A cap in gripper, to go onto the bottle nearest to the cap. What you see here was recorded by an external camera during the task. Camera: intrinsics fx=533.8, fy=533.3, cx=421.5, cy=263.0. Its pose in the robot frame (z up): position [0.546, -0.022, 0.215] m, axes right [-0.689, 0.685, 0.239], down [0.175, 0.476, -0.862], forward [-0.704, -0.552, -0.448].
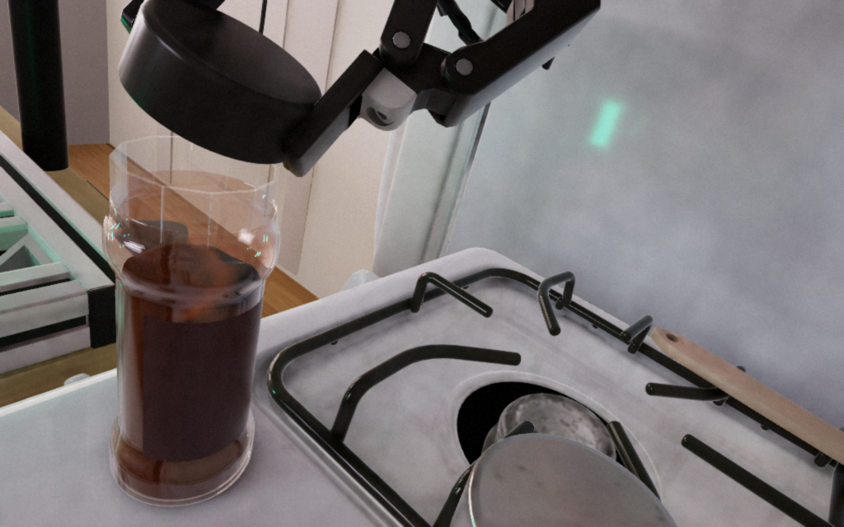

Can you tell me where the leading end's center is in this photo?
(214, 108)
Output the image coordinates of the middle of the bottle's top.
(200, 161)
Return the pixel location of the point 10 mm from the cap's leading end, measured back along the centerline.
(228, 78)
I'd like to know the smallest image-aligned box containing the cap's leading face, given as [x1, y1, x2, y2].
[117, 54, 296, 164]
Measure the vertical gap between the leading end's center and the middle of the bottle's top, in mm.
13.2
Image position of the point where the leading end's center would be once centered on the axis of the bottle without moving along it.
(203, 115)
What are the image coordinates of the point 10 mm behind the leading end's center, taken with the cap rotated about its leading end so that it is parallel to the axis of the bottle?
(217, 72)
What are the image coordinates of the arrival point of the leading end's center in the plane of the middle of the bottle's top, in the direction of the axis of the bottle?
(212, 152)
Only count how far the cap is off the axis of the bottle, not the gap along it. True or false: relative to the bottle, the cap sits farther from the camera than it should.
True
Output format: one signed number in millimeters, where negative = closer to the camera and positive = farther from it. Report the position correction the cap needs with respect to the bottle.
-8.8
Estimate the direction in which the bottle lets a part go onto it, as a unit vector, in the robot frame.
[0.00, 0.00, -1.00]
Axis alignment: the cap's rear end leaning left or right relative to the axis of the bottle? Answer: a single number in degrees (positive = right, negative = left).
17
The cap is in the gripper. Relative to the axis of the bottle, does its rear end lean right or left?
right
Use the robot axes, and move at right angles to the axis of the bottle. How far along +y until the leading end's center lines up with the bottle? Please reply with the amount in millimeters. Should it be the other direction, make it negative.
6.6
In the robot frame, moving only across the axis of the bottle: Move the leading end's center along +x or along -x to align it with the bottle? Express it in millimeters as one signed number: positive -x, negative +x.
-6.5
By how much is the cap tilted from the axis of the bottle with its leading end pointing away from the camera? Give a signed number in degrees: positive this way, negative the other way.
11
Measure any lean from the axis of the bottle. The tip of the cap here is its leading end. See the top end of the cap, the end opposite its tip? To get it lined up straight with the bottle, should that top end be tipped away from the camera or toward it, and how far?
Away from the camera, 11 degrees.
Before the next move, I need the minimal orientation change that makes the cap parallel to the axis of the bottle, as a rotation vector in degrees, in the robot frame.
[17, 11, 0]
